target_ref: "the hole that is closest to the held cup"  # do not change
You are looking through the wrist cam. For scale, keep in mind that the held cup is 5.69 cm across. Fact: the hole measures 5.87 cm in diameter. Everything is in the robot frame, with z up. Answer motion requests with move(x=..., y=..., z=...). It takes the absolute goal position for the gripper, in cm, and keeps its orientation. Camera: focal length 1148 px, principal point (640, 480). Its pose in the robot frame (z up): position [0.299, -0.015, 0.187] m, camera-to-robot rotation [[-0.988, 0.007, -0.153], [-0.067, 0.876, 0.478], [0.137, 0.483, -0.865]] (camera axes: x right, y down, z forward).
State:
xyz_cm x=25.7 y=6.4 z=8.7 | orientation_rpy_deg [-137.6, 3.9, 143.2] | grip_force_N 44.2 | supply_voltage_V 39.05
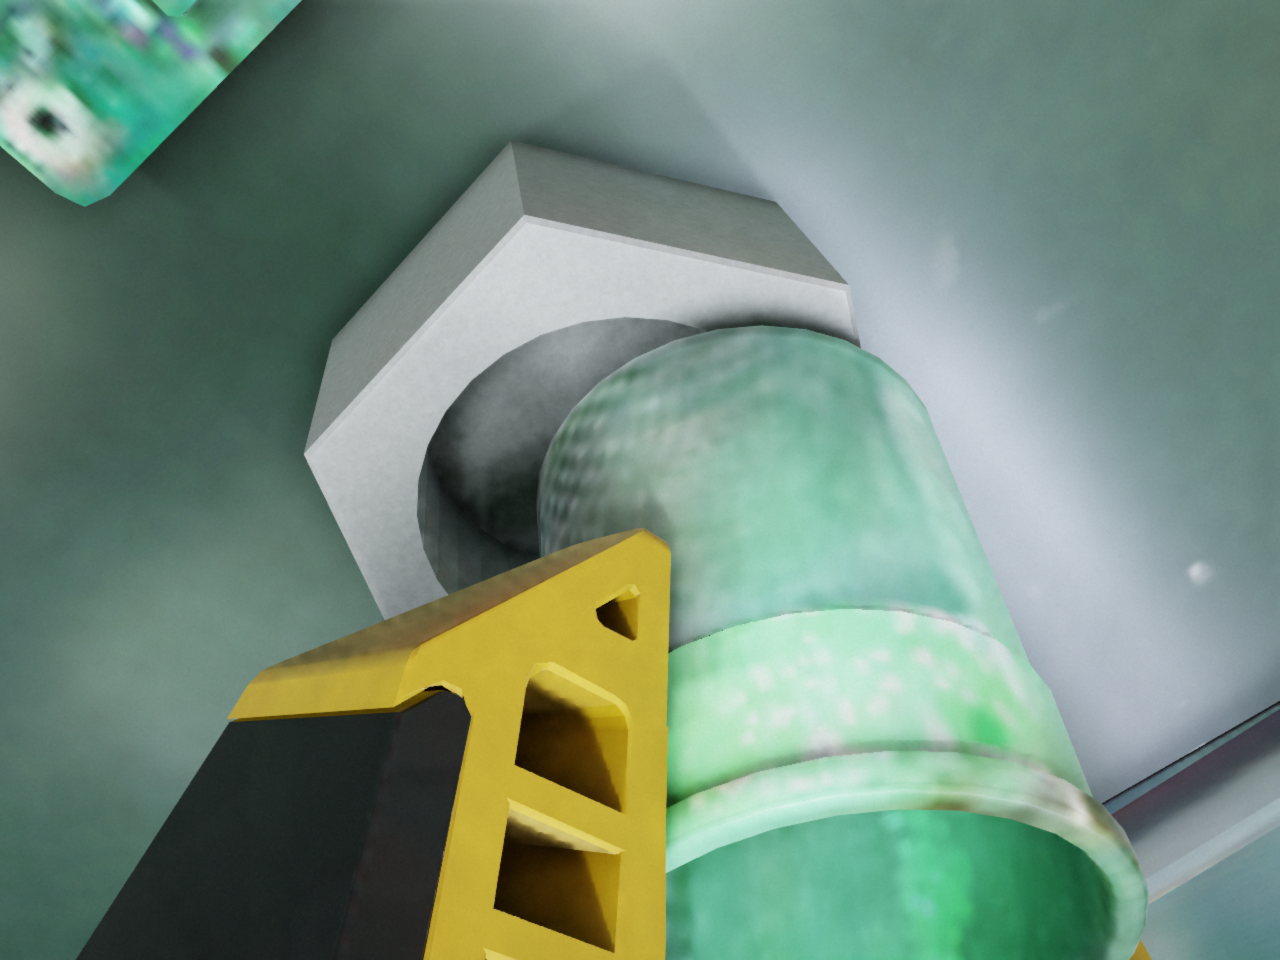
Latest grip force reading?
44.2 N
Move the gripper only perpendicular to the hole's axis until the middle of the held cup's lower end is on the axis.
move(x=27.3, y=7.0, z=8.7)
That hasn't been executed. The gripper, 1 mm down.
move(x=25.7, y=6.4, z=8.6)
